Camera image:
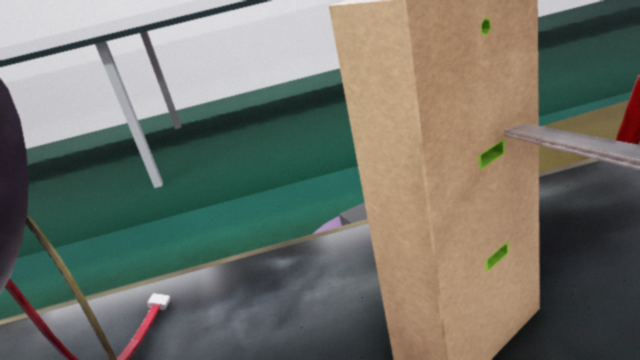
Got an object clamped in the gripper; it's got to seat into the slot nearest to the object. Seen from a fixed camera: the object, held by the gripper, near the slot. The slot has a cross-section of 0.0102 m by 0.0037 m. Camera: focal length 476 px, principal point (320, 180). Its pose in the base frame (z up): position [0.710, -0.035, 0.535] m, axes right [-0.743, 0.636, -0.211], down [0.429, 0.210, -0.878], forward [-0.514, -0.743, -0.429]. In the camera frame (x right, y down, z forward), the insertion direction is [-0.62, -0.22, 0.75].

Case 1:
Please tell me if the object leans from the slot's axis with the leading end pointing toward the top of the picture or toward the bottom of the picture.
up
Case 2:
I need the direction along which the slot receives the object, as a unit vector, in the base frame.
[-0.02, -1.00, 0.00]
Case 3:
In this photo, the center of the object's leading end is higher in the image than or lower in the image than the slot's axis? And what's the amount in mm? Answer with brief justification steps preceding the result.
Leading end at (514, 129), slot at (492, 154)
Gap along the axis ≈ 4.3 mm
Pushed straight in, it lands at (499, 127)
Its miss has a component of 27.5 px toward the top of the picture
Scale that way ≈ 3.77 px/mm
Offset = 27.5 / 3.77 = 7.3 mm
So: higher, 7.3 mm
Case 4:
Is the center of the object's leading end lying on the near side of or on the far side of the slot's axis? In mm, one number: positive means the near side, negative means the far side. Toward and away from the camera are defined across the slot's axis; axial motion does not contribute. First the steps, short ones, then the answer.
Leading end at (514, 129), slot at (492, 154)
Gap along the axis ≈ 4.3 mm
Pushed straight in, it lands at (499, 127)
Its miss has a component of 1.7 px to the far side
Scale that way ≈ 1.99 px/mm
Offset = 1.7 / 1.99 = 0.9 mm
So: -0.9
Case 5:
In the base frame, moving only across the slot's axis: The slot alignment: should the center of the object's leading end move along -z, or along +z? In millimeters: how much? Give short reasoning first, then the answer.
Move toward the bottom of the picture ≈ 7.3 mm, along [0.47, -0.01, -0.88]
Move to the far side ≈ -0.8 mm, along [-0.88, 0.01, -0.47]
z: 7.3 × -0.88 + -0.8 × -0.47 = -6.0 mm
So: -z, 6.0 mm
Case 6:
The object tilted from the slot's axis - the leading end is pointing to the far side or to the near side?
far side
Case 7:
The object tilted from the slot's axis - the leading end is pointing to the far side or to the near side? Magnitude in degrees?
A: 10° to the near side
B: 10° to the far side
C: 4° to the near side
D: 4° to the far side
B
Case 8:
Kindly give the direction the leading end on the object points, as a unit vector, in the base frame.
[-0.20, -0.98, -0.03]
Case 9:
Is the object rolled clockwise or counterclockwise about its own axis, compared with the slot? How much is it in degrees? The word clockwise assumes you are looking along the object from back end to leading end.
clockwise, 9°
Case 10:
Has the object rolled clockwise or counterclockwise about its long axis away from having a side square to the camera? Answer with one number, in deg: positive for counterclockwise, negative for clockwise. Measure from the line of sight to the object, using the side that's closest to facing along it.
19
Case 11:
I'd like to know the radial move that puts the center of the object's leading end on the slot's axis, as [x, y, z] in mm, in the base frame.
[4.2, -0.1, -6.0]
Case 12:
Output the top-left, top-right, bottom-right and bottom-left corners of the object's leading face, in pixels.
(503, 129), (526, 123), (526, 130), (503, 136)
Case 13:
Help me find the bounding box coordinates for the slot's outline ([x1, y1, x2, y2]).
[480, 140, 503, 167]
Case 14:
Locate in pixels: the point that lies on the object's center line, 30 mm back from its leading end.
(632, 155)
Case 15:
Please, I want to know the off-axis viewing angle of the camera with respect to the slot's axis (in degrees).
60°
